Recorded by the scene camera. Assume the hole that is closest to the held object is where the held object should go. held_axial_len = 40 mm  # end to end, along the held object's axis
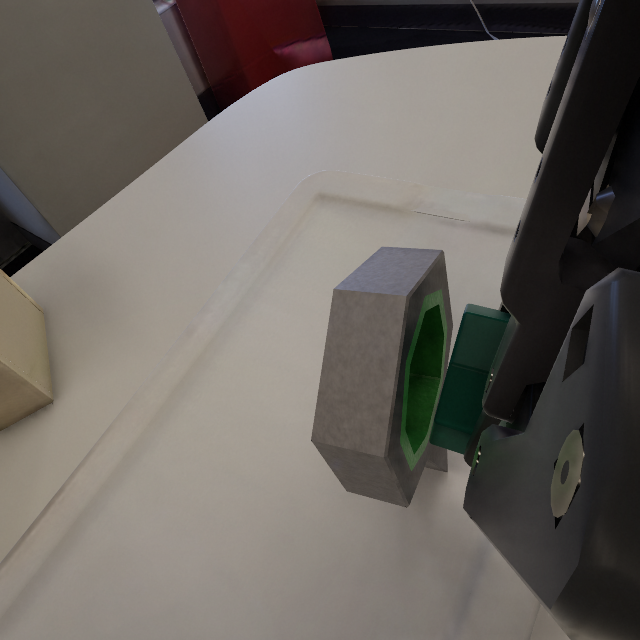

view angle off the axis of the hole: 78 degrees
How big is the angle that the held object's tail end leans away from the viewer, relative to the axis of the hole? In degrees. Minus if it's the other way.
9
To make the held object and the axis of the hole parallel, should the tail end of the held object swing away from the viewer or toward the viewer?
toward
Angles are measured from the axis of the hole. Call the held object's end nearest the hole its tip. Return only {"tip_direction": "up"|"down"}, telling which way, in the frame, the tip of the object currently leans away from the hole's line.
{"tip_direction": "up"}
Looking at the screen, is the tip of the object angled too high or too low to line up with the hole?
Too high
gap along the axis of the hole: 4.8 mm
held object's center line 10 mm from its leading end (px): (483, 381)
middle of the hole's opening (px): (427, 377)
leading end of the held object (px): (447, 371)
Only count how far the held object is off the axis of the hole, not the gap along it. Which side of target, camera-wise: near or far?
Far.
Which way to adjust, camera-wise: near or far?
Near.
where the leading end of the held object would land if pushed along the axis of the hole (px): (429, 368)
